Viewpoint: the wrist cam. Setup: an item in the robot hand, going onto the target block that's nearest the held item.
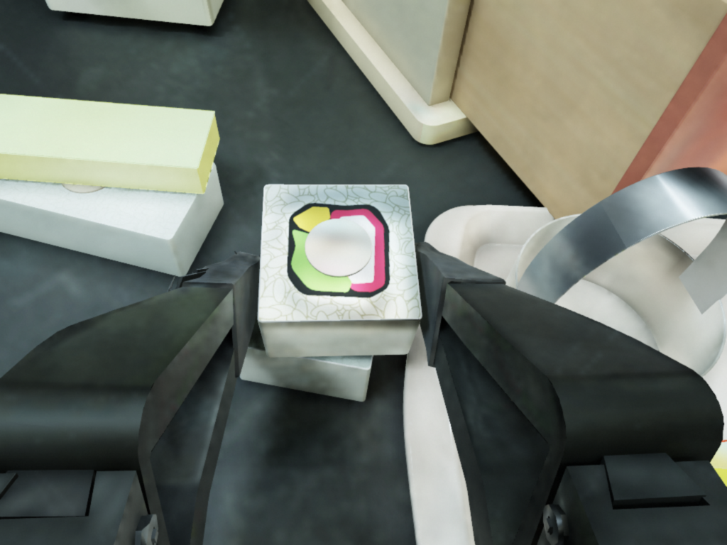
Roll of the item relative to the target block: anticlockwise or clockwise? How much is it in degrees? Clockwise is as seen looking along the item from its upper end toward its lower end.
anticlockwise, 12.5°

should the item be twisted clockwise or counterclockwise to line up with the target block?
clockwise

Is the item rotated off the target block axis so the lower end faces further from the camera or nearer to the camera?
further

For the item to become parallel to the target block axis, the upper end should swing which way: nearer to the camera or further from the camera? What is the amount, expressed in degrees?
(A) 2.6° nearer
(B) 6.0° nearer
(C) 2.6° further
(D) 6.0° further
D

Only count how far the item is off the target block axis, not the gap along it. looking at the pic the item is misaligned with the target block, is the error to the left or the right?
to the right

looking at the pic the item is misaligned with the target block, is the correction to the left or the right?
to the left

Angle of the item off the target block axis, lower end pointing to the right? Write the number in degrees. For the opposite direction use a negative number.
+0.3
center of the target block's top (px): (314, 297)
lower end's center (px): (336, 291)
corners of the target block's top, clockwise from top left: (265, 235), (390, 256), (371, 369), (227, 343)
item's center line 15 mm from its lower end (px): (338, 264)
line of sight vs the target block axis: 32.0°
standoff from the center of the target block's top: 3.5 mm
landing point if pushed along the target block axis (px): (336, 298)
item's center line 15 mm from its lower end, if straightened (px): (338, 259)
